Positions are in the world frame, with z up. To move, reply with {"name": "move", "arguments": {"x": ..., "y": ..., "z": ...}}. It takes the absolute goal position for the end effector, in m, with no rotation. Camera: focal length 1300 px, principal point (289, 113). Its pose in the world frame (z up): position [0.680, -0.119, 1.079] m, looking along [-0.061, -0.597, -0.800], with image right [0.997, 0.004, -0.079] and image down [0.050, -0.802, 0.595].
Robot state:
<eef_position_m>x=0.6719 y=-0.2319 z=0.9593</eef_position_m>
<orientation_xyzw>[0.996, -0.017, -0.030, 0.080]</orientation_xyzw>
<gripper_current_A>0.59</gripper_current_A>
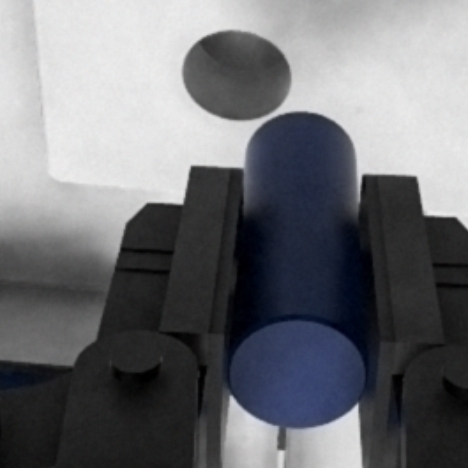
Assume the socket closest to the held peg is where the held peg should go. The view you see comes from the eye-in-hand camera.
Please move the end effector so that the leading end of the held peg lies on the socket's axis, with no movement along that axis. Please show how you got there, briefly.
Now at x=0.6719 y=-0.2319 z=0.9593
Move by x=-0.0111 y=0.0025 z=0.0000
x: 0.6719 - 0.0111 = 0.6608
y: -0.2319 + 0.0025 = -0.2294
z: 0.9593 + 0.0000 = 0.9593
Answer: {"name": "move", "arguments": {"x": 0.6608, "y": -0.2294, "z": 0.9593}}
